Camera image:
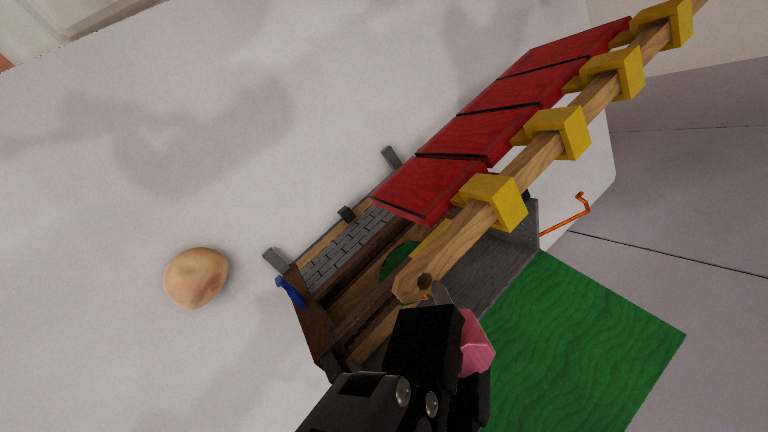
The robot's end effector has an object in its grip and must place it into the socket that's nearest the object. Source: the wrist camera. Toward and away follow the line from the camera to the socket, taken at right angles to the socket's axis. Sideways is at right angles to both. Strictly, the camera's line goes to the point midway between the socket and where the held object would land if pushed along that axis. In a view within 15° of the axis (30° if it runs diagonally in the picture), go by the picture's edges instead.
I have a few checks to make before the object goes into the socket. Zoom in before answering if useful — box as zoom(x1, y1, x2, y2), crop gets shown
zoom(400, 240, 500, 340)
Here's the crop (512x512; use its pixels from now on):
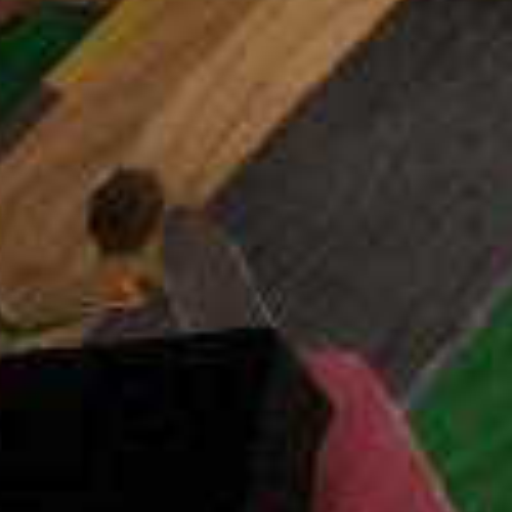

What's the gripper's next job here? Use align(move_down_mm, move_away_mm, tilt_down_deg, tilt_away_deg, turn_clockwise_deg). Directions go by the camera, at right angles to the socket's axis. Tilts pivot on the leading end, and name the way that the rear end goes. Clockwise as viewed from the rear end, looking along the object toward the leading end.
align(1.7, -0.4, -22, 6, 0)

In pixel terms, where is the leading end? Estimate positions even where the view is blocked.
(178, 217)

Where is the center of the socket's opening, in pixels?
(126, 211)

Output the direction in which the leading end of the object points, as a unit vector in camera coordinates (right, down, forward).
[-0.13, -0.43, 0.89]

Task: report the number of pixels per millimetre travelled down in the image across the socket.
14.2

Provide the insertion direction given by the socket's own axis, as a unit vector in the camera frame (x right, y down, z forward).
[-0.44, -0.19, 0.88]

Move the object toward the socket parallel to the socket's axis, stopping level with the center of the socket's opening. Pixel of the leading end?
(143, 193)
